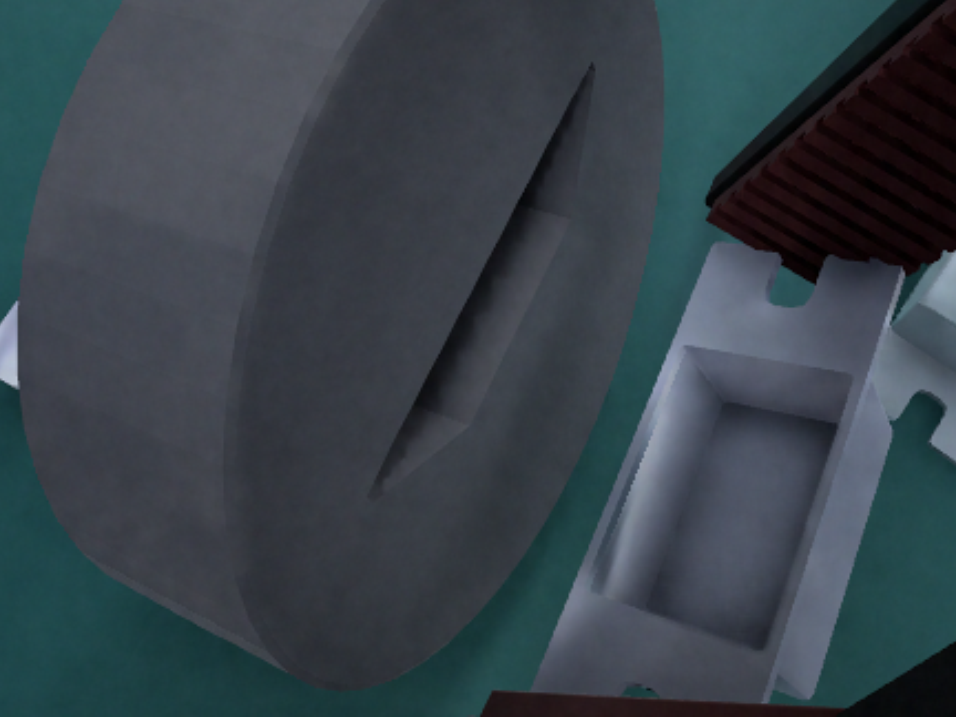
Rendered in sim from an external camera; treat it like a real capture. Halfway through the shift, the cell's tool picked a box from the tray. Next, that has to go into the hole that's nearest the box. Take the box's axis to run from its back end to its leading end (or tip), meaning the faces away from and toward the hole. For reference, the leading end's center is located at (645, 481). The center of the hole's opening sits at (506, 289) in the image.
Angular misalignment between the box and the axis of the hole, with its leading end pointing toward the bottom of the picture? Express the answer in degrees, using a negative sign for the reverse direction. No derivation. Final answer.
4.7
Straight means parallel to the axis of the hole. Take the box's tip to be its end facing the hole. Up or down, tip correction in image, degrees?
Up 4.7°
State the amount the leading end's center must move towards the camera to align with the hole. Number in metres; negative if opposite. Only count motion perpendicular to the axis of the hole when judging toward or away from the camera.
0.0091
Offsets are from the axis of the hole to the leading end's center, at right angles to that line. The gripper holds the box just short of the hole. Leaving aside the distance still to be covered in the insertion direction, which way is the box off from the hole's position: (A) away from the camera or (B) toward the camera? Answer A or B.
A
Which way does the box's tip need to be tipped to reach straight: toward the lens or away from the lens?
Toward the lens, by 11.3°.
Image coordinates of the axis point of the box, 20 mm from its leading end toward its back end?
(803, 527)
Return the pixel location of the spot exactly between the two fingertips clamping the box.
(677, 483)
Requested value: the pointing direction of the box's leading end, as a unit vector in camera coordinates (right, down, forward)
[-0.79, -0.09, 0.61]
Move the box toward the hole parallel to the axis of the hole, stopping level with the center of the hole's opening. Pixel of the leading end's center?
(492, 424)
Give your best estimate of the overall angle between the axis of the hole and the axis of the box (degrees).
12.3°
